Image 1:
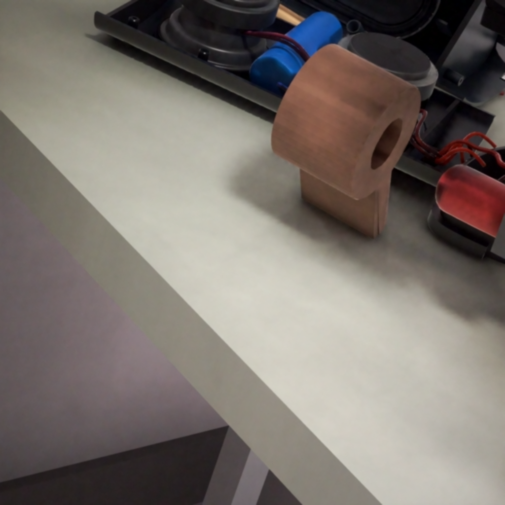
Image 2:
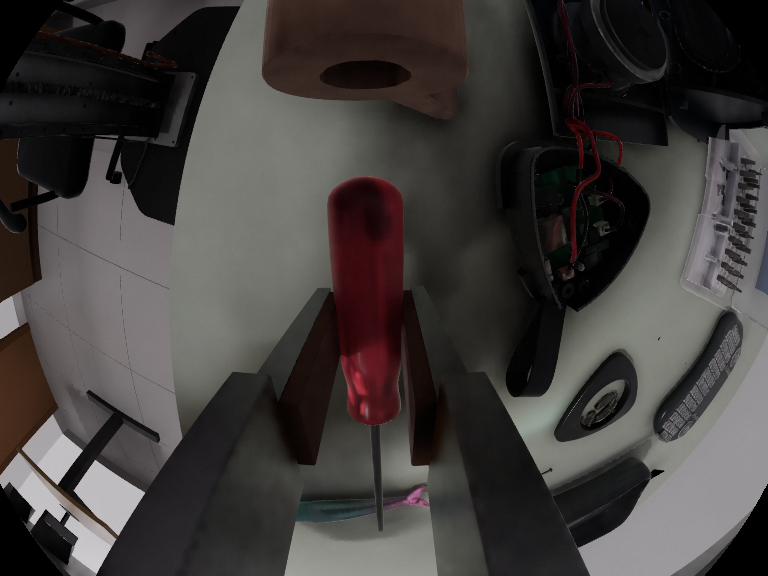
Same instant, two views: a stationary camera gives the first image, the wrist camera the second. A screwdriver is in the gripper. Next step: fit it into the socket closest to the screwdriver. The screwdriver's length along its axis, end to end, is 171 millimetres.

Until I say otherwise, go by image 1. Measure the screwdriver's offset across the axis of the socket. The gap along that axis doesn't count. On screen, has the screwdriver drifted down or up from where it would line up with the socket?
Down
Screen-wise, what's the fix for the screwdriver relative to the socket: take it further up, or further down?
Take it further up on the screen.
